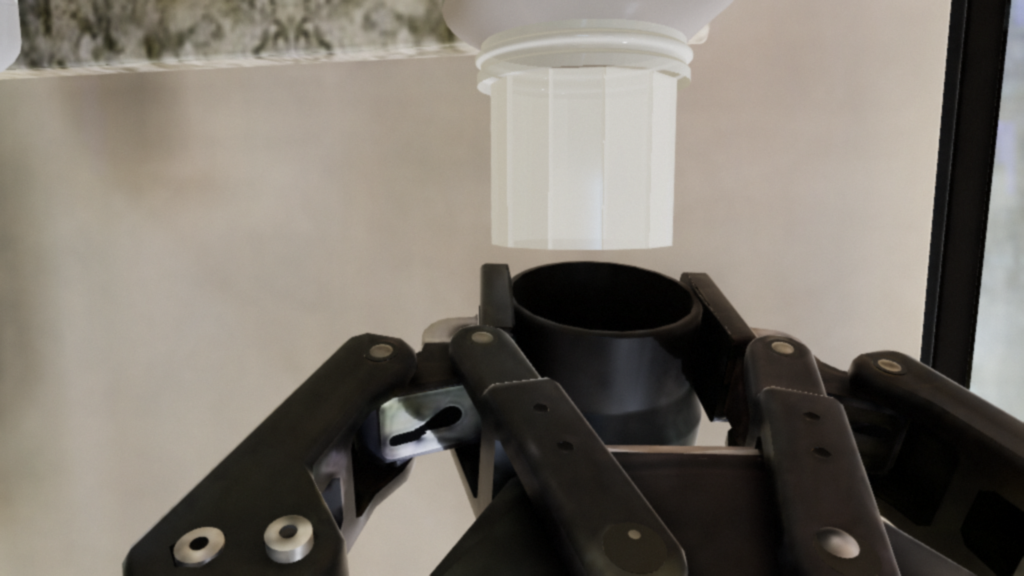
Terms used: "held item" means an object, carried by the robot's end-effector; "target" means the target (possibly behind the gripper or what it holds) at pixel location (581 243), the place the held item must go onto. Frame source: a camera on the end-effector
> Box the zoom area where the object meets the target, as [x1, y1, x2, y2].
[350, 170, 690, 510]
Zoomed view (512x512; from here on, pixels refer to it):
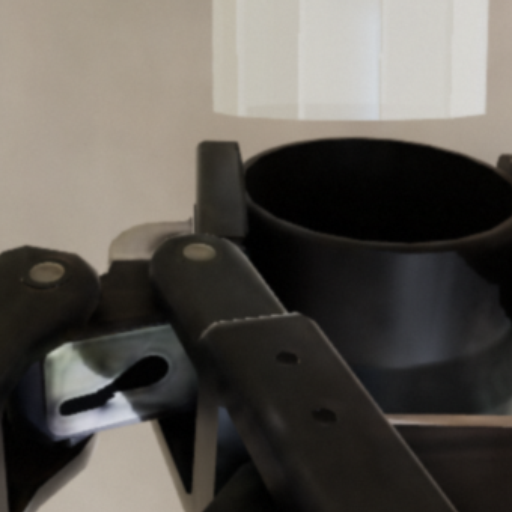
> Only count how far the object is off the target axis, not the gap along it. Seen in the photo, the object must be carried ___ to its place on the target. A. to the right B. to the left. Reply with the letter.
B
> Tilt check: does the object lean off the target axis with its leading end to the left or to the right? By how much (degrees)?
Right, 2.9°
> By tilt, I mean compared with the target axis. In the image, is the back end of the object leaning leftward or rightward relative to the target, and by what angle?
Leftward, 2.9°
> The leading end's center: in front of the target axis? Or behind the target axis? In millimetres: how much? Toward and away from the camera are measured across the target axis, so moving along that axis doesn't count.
Can't tell exactly from this view: somewhere between 2.0 mm in front and 13.0 mm behind. I'd look again from closer, or from another side.
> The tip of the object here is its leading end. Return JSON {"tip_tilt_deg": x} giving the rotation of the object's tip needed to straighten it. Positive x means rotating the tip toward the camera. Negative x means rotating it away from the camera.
{"tip_tilt_deg": -14.2}
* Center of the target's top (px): [348, 111]
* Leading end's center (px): [378, 183]
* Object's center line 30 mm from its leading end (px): [365, 347]
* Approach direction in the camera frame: [0.00, -0.99, -0.13]
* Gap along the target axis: 11.6 mm
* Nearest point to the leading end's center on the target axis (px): [347, 185]
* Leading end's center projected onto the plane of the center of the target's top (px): [379, 110]
